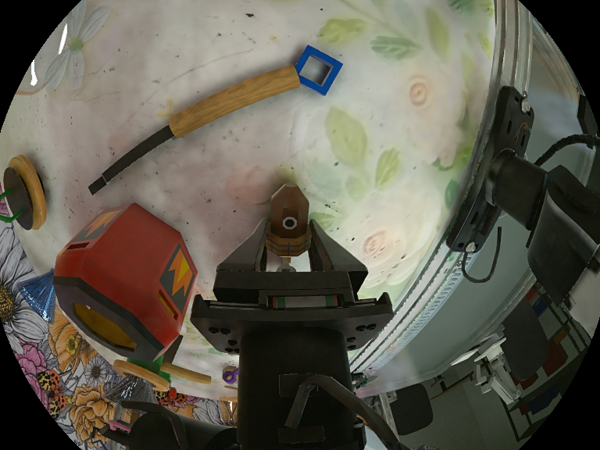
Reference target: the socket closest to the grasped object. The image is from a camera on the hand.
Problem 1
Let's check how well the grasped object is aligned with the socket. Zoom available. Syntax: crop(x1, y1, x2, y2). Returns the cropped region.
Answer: crop(240, 200, 340, 300)
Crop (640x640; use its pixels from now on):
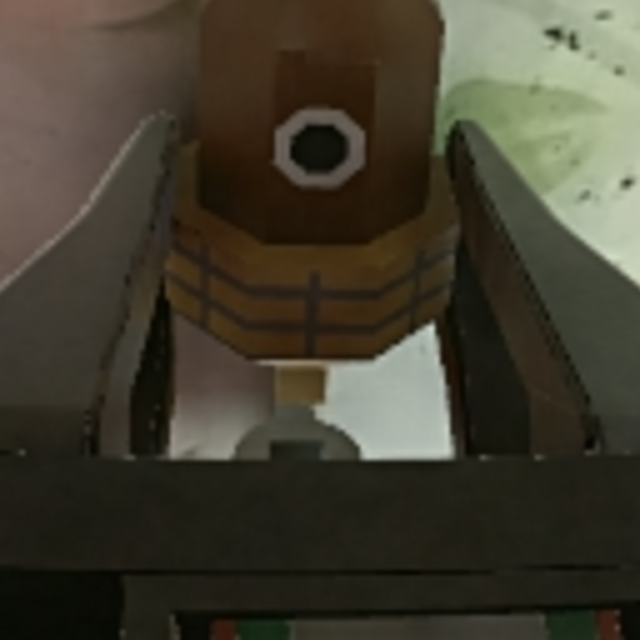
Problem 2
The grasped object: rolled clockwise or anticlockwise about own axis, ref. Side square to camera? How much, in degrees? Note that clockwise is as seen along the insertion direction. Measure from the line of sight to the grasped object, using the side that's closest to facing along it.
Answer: Can't tell exactly from this view: somewhere between 1° clockwise and 33° anticlockwise. A closer look or another angle would help.
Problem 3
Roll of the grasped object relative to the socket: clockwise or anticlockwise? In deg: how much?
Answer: Hard to tell from this view: probably between 24° clockwise and 10° anticlockwise. A closer look or another angle would help.
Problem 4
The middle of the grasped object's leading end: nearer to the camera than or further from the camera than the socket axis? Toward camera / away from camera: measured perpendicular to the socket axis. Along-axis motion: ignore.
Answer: further
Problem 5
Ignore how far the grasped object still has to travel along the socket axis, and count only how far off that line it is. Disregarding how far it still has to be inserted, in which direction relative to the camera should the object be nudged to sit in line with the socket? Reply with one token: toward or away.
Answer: toward
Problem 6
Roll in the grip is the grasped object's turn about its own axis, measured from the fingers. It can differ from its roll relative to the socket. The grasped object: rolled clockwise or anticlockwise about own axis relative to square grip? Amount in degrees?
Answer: Unclear from this view: probably between 5° clockwise and 29° anticlockwise. A closer look or another angle would help.
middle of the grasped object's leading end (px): [300, 388]
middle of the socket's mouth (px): [297, 461]
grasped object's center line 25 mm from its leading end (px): [308, 237]
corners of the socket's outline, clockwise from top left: [268, 441], [324, 441], [328, 480], [270, 481]
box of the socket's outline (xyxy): [268, 441, 328, 481]
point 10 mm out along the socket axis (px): [299, 408]
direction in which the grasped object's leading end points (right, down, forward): [-0.07, 0.87, 0.49]
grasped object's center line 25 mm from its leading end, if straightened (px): [305, 241]
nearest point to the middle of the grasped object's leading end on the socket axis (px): [299, 415]
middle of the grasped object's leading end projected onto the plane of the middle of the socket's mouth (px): [298, 434]
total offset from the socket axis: 5.5 mm
